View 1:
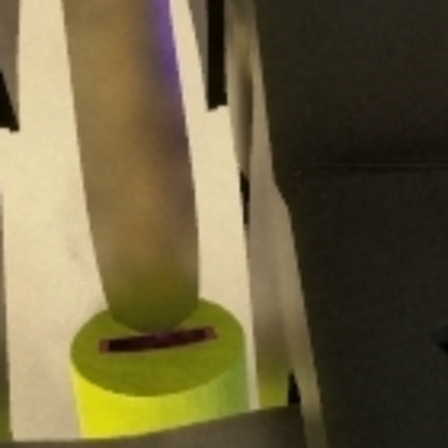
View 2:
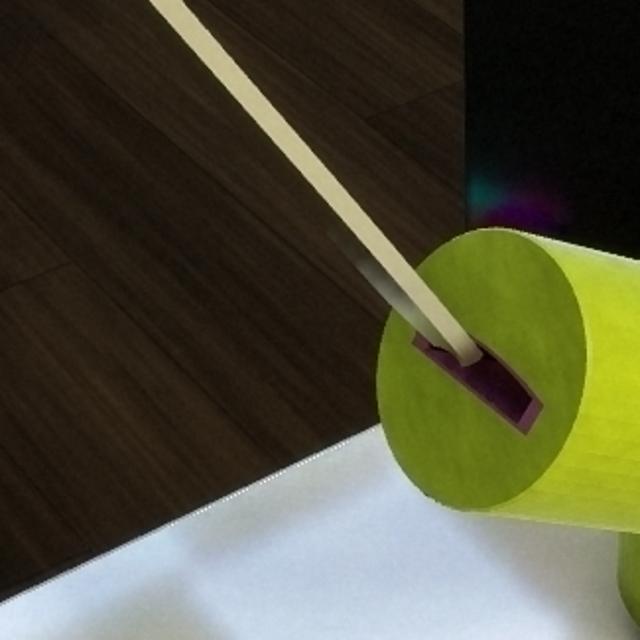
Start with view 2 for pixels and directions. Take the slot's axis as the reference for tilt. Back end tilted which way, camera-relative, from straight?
Toward the camera.
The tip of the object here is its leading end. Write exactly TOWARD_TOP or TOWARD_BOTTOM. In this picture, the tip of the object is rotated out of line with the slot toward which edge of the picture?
TOWARD_BOTTOM
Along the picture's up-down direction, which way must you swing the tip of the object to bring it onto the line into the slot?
Upward
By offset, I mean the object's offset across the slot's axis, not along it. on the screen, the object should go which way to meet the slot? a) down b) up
a
